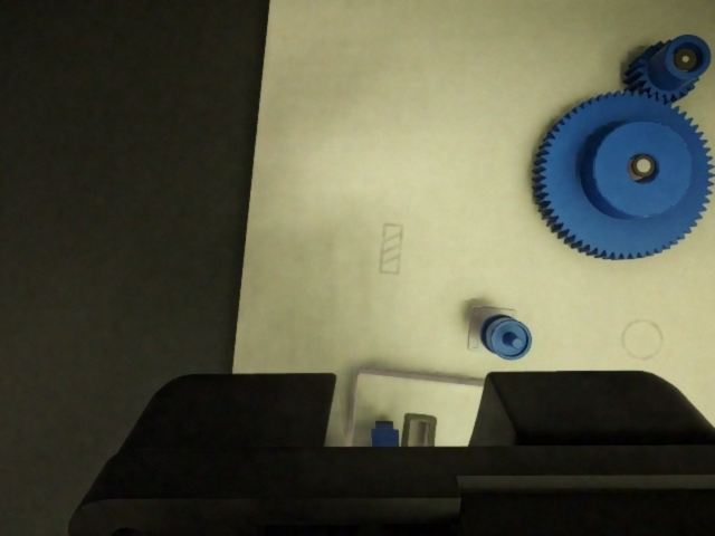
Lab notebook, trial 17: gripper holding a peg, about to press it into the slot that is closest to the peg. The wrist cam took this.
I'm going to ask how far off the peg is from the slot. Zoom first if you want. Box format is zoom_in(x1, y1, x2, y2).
zoom_in(330, 370, 470, 510)
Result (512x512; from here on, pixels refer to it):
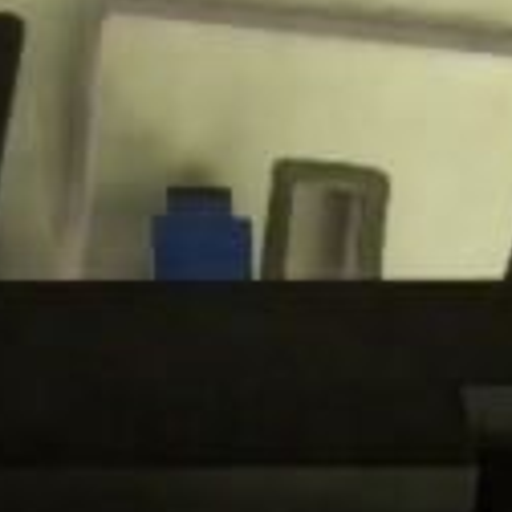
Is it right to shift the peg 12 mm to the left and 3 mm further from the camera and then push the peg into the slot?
No. That move goes the wrong way. Tilt the peg's back end 6° nearer to the camera, pivoting on its leading end. Roll it 5° clockwise, as seen from its back end. Shift the peg 12 mm to the right and 3 mm further from the camera. Then slide it straight in.
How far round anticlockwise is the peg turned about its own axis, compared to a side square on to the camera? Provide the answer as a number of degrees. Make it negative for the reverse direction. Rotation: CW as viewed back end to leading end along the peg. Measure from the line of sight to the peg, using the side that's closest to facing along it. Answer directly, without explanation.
-4
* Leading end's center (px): (197, 273)
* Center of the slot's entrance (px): (320, 281)
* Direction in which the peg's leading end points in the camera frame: [0.03, -0.09, 1.00]
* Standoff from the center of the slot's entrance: 1 mm
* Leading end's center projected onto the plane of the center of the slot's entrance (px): (196, 269)
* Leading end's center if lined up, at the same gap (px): (321, 286)
